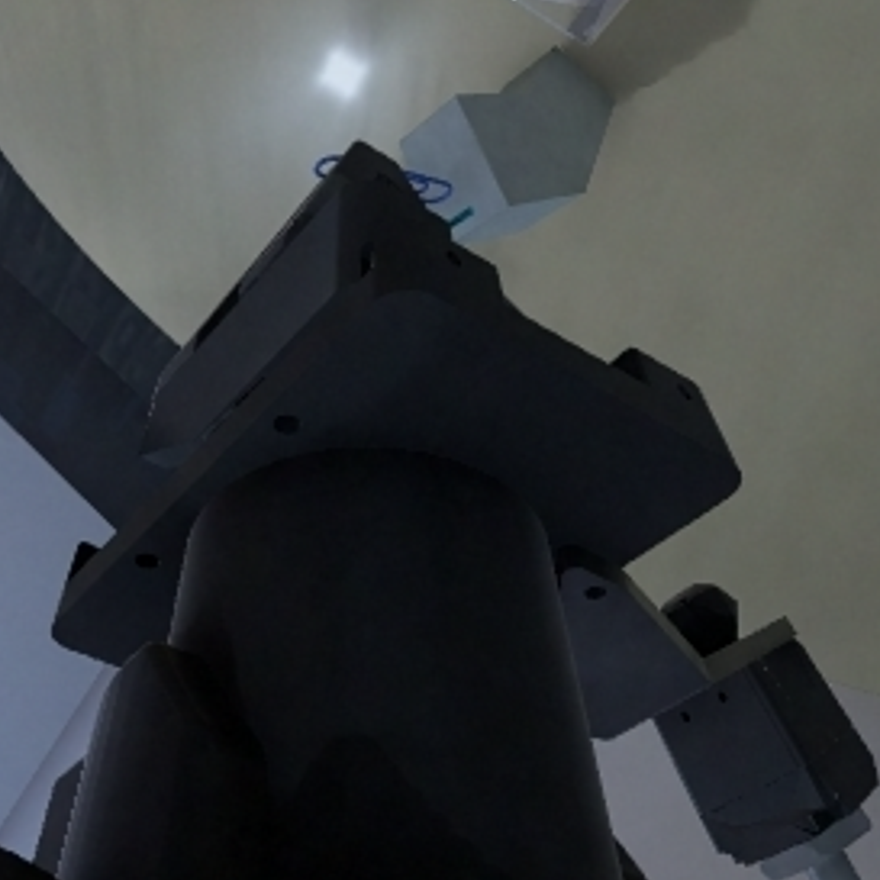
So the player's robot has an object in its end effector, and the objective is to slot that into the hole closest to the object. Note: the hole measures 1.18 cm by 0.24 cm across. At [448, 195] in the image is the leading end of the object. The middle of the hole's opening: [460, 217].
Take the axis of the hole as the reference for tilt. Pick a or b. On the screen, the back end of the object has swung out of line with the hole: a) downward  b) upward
b

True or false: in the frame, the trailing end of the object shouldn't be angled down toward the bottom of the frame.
False

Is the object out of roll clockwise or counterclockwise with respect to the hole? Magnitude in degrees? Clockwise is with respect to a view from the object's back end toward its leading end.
Can't tell exactly from this view: somewhere between 11° clockwise and 18° counterclockwise. A closer look or another angle would help.

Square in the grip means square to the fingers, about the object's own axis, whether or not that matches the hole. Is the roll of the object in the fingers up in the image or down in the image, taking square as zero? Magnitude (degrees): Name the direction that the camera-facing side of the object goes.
Unclear from this view: probably between 15° up and 14° down. I'd look again from closer, or from another side.

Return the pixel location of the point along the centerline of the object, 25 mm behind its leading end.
[388, 180]

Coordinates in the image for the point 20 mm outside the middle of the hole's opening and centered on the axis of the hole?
[413, 226]

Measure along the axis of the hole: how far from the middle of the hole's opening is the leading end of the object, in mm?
3 mm
